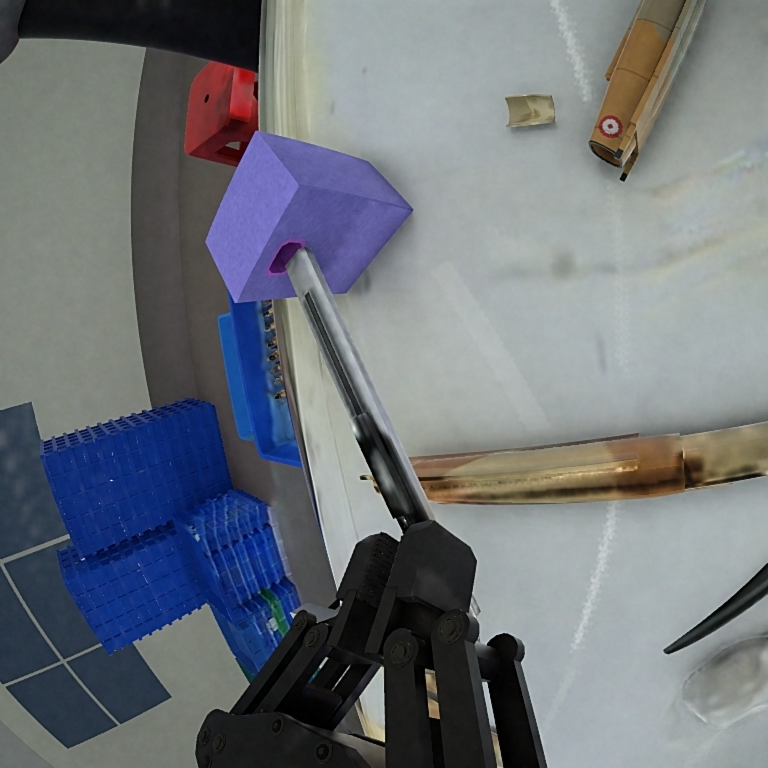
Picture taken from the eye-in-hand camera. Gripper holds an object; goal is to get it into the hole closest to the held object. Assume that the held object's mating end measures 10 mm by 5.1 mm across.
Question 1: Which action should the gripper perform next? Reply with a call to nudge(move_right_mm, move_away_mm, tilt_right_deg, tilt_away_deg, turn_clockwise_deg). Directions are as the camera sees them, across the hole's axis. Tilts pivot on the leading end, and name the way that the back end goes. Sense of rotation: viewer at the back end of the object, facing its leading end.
nudge(-3.2, 2.5, 8, -1, -3)
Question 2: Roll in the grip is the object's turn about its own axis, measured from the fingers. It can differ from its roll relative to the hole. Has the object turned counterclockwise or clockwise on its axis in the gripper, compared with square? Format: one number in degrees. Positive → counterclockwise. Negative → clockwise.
-1
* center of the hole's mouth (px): (285, 258)
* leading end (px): (298, 258)
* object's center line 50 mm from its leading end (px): (366, 413)
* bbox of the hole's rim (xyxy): [269, 242, 302, 272]
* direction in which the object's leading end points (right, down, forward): [-0.42, -0.89, 0.19]
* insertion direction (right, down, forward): [-0.54, -0.82, 0.20]
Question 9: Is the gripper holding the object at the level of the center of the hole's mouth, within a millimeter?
no
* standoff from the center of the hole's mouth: 4.6 mm
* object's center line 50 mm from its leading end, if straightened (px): (390, 400)
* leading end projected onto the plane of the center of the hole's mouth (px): (291, 248)
